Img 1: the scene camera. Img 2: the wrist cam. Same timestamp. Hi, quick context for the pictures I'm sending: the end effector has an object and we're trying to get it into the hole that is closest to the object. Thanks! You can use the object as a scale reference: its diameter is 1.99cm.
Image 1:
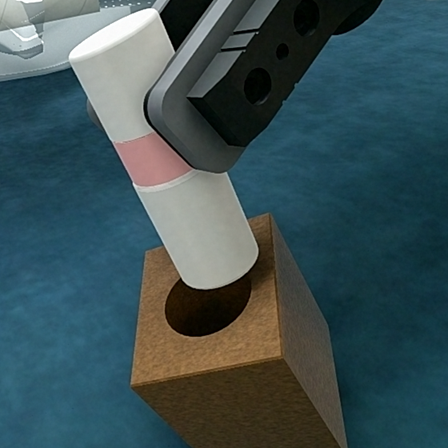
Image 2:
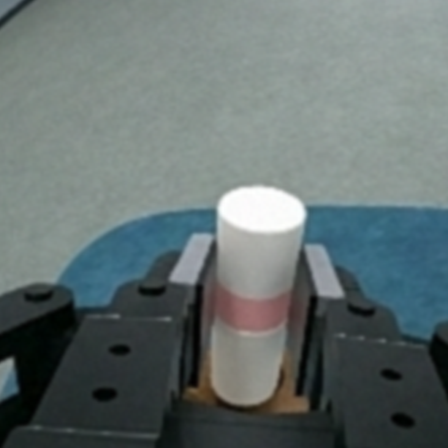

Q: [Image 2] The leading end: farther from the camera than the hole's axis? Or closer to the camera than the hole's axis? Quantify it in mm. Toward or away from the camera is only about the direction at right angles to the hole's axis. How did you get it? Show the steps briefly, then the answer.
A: Image 2: leading end at (244, 380), hole at (247, 376)
Image 1: leading end at (220, 264), hole at (206, 297)
Let g be the gap along the axis, d the offset away from image 2's camera, and s the offset to the right in image 2
s ≈ -1.1 mm
In image 2 it looks -1.2 mm out along the axis: 0.77 g + 0.64 d = -1.2
In image 1 it looks 7.4 mm across the axis (right is positive): -0.92 d - 0.4 s = 7.4
Solving: g = 4.7 mm, d = -7.6 mm
Answer: closer, 7.6 mm

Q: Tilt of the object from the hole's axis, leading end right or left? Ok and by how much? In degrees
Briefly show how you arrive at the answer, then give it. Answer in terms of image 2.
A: Leading end at (244, 380)
50 mm back along its center line: (258, 242)
If it were straight, that would be at (236, 225)
The difference has a component of 20.6 px right
At about 4.18 px/mm, that's 20.6 / 4.18 = 4.9 mm
Its back end leans asin(4.9 / 50) = 6° that way, so its leading end points left
Answer: left, 6 degrees

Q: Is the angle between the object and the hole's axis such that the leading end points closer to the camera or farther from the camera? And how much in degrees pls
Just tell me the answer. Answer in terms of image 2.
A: farther, 10 degrees
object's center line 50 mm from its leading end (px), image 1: (132, 78)
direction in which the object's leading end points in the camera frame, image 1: [0.45, 0.76, 0.48]
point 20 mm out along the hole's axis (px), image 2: (245, 324)
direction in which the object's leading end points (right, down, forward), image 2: [-0.09, 0.68, 0.72]
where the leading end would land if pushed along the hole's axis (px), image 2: (244, 392)
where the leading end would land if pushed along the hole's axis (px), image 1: (227, 275)
